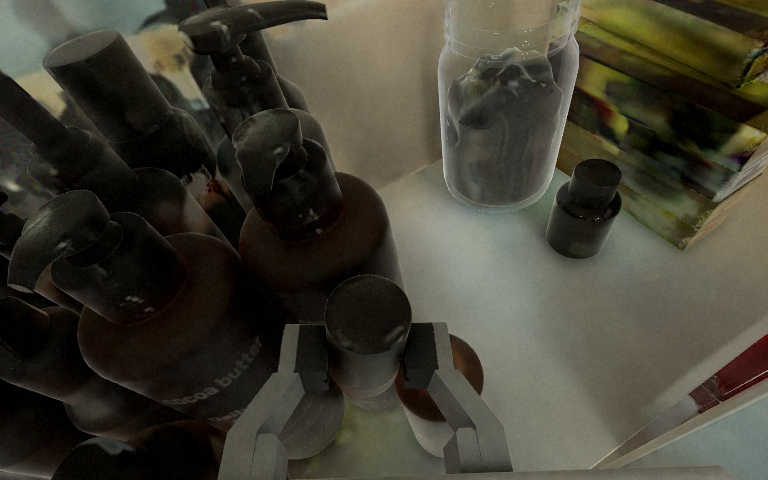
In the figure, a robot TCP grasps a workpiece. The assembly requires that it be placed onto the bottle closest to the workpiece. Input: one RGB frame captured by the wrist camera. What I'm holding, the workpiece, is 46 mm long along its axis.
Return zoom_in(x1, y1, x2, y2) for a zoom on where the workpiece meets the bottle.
zoom_in(200, 210, 470, 480)
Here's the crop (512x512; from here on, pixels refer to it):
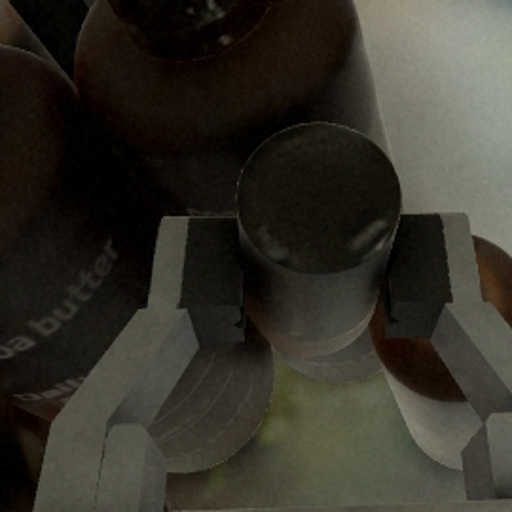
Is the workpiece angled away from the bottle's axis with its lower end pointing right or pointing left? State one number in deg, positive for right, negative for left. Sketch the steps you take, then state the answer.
Lower end at (311, 290)
30 mm back along its center line: (316, 231)
If it were straight, that would be at (277, 230)
The difference has a component of 36.6 px right
At about 5.66 px/mm, that's 36.6 / 5.66 = 6.5 mm
Its top leans asin(6.5 / 30) = 13° that way, so its lower end points left
=> -13
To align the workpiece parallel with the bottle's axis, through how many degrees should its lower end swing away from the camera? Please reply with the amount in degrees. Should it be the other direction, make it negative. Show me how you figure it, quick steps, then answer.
Lower end at (311, 290)
30 mm back along its center line: (316, 231)
If it were straight, that would be at (277, 230)
The difference has a component of 13.2 px toward the camera
At about 5.09 px/mm, that's 13.2 / 5.09 = 2.6 mm
Its top leans asin(2.6 / 30) = 5° that way, so its lower end points away from the camera
=> -5
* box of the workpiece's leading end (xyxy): [247, 230, 376, 358]
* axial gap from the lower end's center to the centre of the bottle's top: 30.5 mm
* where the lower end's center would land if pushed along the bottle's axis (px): (337, 335)
